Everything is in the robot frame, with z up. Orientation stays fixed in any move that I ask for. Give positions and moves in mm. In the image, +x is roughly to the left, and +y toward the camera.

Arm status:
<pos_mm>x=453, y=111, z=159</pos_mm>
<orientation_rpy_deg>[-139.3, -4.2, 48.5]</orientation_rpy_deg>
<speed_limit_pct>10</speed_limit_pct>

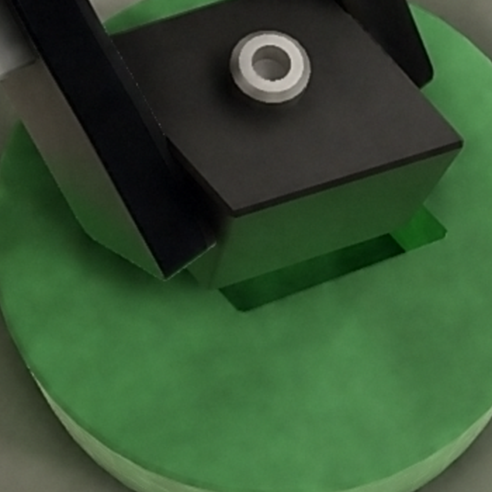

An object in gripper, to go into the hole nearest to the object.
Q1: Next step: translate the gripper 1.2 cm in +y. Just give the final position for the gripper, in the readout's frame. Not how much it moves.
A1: x=453, y=123, z=159
